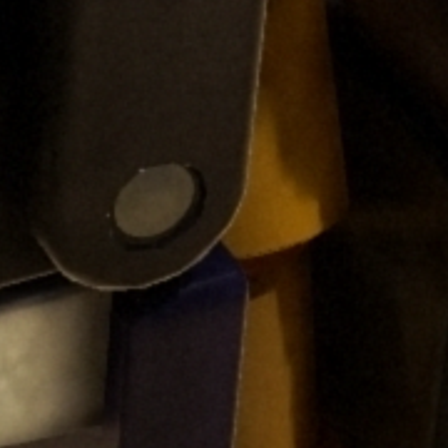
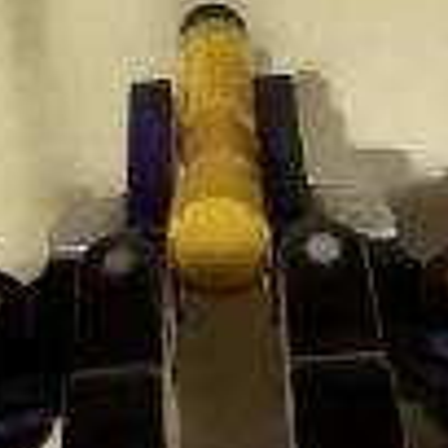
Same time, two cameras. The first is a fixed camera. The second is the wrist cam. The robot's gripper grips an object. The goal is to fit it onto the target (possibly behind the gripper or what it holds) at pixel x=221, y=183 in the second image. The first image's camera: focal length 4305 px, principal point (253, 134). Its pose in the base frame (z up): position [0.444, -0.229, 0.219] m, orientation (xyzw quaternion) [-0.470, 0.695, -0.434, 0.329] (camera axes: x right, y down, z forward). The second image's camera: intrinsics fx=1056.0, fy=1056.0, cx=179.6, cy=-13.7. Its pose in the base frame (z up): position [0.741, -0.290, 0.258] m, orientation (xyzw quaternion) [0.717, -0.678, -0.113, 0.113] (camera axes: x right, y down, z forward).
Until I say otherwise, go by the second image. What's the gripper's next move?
Swing the object's back end 9° to the far side, pivoting on its leading end. Shift the object 0.8 mm right and 3.1 mm to the near side. Then slide it straight on.
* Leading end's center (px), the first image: (217, 224)
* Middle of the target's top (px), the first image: (209, 238)
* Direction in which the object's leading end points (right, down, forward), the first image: [0.12, 0.95, 0.28]
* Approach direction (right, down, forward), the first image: [0.05, 0.91, 0.41]
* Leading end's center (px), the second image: (217, 209)
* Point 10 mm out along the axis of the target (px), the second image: (223, 217)
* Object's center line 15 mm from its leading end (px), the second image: (218, 249)
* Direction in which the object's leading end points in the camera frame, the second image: [0.03, -0.17, 0.99]
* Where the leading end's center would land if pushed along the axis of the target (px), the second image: (217, 201)
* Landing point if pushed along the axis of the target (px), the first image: (220, 261)
